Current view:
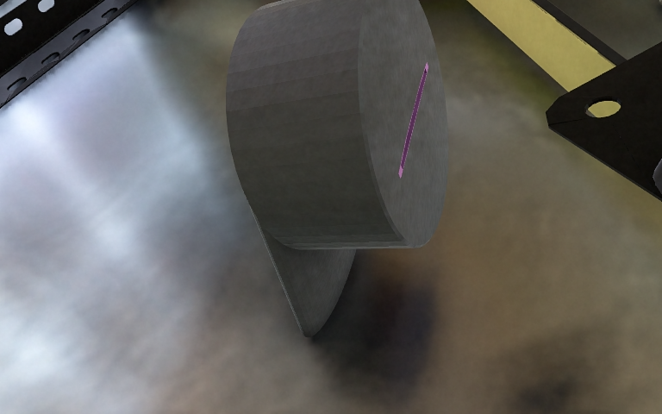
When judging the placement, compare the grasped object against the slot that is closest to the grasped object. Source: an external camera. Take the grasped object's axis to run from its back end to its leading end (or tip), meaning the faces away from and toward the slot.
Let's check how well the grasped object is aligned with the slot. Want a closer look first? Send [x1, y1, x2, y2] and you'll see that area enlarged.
[252, 0, 662, 410]
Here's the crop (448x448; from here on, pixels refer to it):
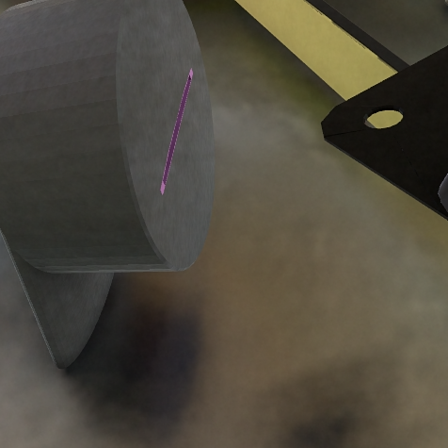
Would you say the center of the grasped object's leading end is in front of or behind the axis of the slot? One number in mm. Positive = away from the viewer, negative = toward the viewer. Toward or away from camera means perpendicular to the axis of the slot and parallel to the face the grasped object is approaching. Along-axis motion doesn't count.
-2.6
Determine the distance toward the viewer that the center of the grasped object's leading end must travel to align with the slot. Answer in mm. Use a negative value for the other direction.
-2.6
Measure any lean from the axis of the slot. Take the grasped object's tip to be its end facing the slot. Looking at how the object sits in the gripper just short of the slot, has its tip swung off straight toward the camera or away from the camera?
Its tip has swung 11° away from the camera.
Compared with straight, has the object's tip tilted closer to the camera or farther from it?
Farther from the camera.
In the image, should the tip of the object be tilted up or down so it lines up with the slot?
down
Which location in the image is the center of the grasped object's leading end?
[320, 123]
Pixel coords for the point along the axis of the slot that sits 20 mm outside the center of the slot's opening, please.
[268, 112]
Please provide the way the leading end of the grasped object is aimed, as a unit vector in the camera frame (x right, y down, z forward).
[-0.80, -0.03, 0.60]
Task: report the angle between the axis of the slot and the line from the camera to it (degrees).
73°
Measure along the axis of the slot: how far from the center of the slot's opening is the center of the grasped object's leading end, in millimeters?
30.2 mm
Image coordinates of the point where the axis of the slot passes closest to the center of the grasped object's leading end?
[320, 105]
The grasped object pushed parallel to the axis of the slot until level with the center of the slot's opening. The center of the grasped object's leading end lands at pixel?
[175, 140]
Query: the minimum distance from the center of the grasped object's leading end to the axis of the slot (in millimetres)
4.4 mm
